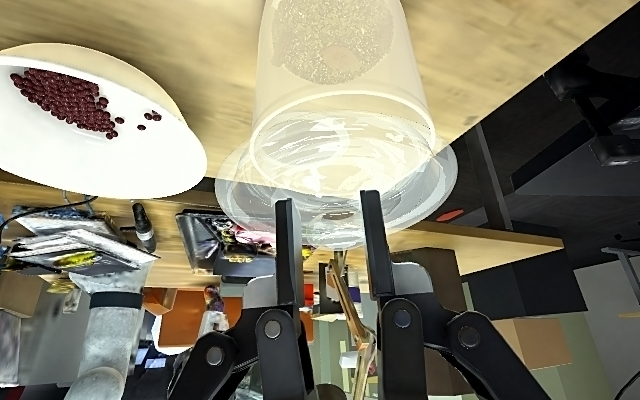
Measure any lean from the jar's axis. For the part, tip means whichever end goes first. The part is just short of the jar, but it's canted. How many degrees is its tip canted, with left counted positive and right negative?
+2°

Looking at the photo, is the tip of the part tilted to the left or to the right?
To the left.

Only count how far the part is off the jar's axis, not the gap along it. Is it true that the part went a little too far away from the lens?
No

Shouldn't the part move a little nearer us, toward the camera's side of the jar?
No

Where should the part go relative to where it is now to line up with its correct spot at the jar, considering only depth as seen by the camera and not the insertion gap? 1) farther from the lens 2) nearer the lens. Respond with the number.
1

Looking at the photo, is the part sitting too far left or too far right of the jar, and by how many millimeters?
Too far left, 4 mm

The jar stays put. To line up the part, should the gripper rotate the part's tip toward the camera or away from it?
Rotate the tip 4° toward the camera.
